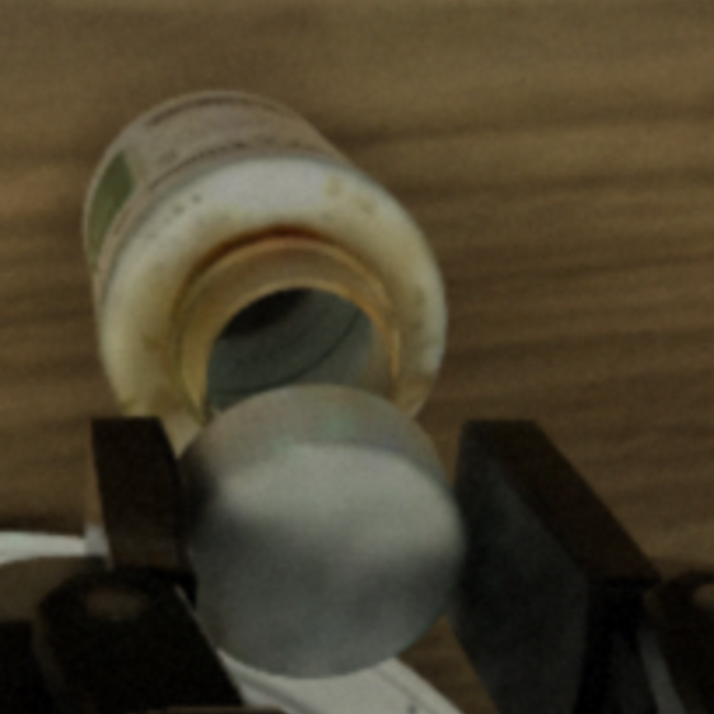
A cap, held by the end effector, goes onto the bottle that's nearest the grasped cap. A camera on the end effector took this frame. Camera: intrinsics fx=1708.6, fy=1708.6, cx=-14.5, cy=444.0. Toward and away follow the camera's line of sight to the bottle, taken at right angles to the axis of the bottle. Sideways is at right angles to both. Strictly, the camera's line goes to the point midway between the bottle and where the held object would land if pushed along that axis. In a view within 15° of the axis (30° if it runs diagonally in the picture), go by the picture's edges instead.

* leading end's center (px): x=301, y=505
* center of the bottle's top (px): x=298, y=377
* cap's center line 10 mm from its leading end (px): x=321, y=560
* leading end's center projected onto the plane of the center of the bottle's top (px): x=272, y=437
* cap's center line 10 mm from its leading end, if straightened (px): x=317, y=542
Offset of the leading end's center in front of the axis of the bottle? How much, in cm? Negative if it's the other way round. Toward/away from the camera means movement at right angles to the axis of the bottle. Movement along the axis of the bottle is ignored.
-0.50
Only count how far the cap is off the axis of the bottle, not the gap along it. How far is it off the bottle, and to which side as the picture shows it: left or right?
5.4 mm to the left
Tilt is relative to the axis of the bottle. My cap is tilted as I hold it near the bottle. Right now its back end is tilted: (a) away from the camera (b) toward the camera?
a
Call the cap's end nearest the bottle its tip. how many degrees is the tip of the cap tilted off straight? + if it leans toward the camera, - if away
+11°
